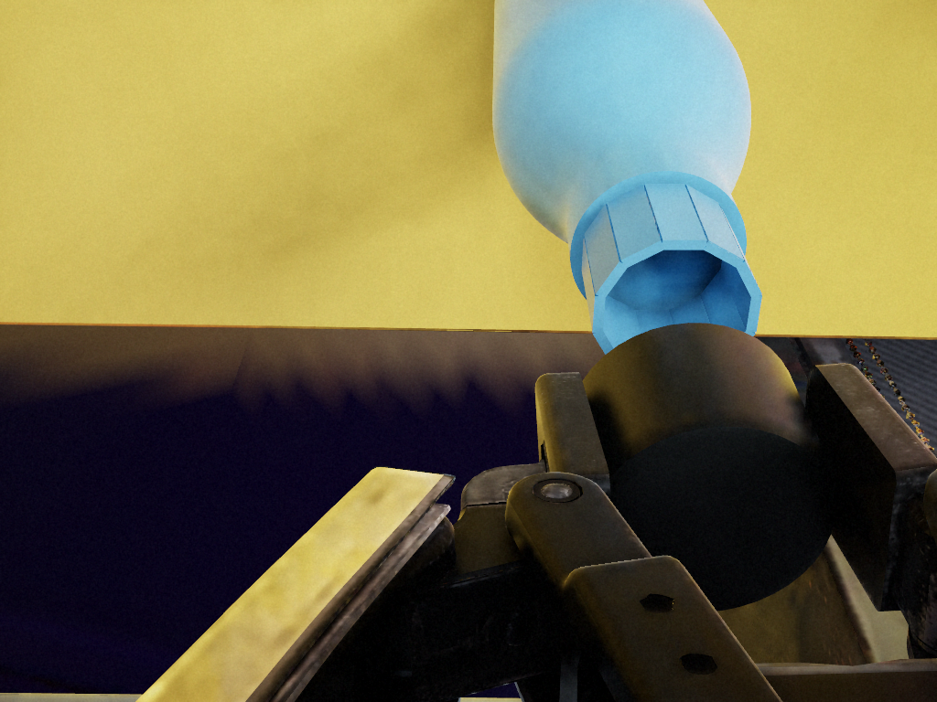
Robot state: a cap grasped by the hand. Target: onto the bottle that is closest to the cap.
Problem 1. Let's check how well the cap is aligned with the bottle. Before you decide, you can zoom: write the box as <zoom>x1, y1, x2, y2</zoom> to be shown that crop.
<zoom>430, 150, 900, 620</zoom>
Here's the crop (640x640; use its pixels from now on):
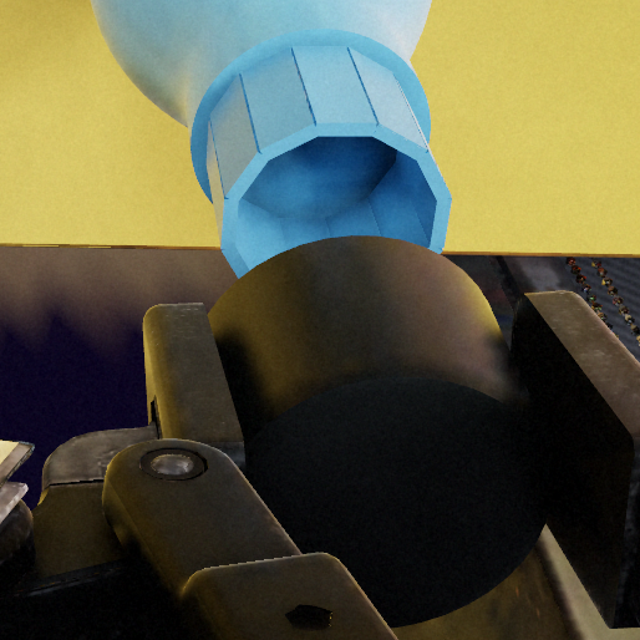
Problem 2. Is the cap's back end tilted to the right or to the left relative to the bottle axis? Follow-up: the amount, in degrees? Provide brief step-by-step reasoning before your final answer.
Leading end at x=342, y=365
20 mm back along its center line: x=373, y=471
If it were straight, that would be at x=371, y=472
The difference has a component of 2.1 px to the right
At about 9.17 px/mm, that's 2.1 / 9.17 = 0.2 mm
Its back end leans asin(0.2 / 20) = 1° that way, so its leading end points to the left
Answer: 1° right
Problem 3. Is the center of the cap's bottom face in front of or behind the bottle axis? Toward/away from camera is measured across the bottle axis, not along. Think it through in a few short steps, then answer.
Leading end at x=342, y=365, bottle at x=335, y=224
Gap along the axis ≈ 28.8 mm
Pushed straight on, it lands at x=309, y=243
Its miss has a component of 11.0 px away from the viewer
Scale that way ≈ 6.09 px/mm
Offset = 11.0 / 6.09 = 1.8 mm
Answer: behind
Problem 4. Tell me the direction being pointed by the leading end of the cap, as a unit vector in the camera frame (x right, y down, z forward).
[0.00, -0.53, 0.85]
